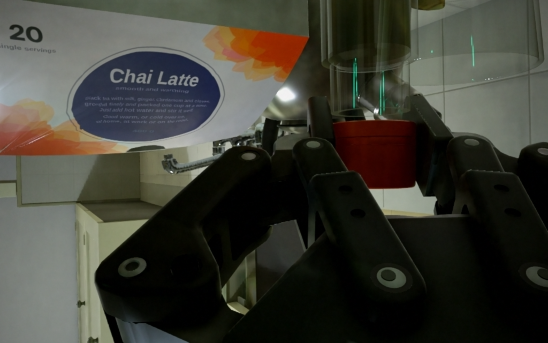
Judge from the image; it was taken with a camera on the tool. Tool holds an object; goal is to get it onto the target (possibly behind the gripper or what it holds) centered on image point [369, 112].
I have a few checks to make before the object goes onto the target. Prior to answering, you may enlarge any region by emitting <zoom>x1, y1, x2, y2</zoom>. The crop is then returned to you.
<zoom>270, 90, 440, 260</zoom>
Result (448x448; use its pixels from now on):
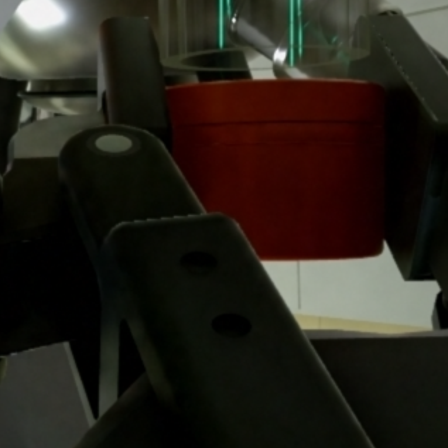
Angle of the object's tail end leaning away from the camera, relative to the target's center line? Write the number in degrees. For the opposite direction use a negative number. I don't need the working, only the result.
-0.1
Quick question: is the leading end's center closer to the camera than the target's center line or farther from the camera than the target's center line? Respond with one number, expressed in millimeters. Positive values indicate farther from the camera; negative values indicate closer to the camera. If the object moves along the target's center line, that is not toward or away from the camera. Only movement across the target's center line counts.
10.7
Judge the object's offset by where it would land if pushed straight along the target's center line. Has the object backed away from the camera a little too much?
Yes
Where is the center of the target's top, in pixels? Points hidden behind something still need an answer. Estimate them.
(262, 58)
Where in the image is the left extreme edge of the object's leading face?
(146, 94)
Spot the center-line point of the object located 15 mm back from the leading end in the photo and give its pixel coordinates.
(263, 200)
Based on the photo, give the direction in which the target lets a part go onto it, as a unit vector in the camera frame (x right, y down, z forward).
[-0.02, -1.00, -0.01]
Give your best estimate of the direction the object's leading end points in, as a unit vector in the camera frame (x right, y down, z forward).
[-0.01, -1.00, -0.01]
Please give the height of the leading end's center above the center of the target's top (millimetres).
3.1
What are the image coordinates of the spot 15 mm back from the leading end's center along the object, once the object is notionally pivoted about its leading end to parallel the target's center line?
(264, 200)
